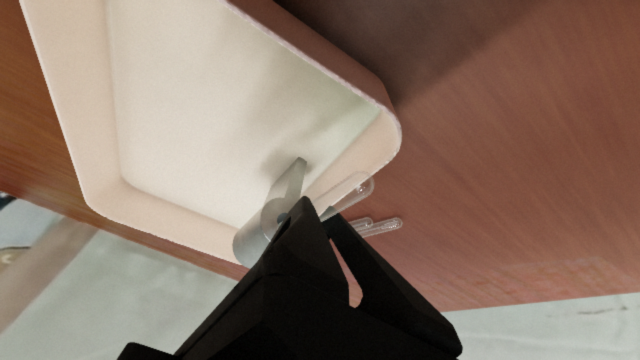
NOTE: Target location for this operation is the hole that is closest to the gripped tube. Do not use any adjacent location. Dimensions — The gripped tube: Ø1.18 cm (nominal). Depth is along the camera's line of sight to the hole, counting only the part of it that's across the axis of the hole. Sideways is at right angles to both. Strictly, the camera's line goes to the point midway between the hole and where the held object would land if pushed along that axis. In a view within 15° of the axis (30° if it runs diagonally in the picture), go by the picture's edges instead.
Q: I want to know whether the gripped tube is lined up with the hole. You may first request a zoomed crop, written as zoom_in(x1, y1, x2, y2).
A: zoom_in(230, 180, 330, 280)
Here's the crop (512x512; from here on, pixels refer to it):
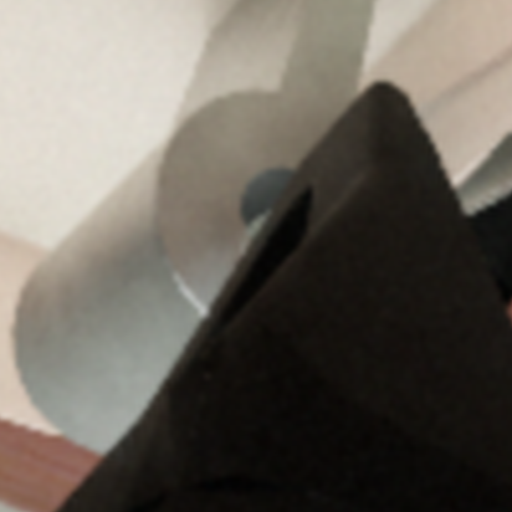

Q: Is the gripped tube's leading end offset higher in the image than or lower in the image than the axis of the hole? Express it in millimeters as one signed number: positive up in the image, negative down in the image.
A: -4.3

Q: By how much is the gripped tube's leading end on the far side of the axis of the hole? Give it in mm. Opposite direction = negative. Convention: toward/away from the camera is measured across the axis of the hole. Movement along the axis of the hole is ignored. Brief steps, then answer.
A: Leading end at (285, 259), hole at (287, 214)
Gap along the axis ≈ 8.1 mm
Pushed straight in, it lands at (254, 282)
Its miss has a component of 66.2 px toward the camera
Scale that way ≈ 6.72 px/mm
Offset = 66.2 / 6.72 = 9.9 mm
=> -9.9

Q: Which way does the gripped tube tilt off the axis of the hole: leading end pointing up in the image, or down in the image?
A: up

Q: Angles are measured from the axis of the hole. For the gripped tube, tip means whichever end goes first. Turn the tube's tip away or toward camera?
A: toward

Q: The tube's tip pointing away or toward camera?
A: away
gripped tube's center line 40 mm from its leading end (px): (472, 143)
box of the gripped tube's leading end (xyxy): [240, 211, 329, 309]
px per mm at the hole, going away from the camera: 6.4
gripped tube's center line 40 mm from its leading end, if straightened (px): (479, 119)
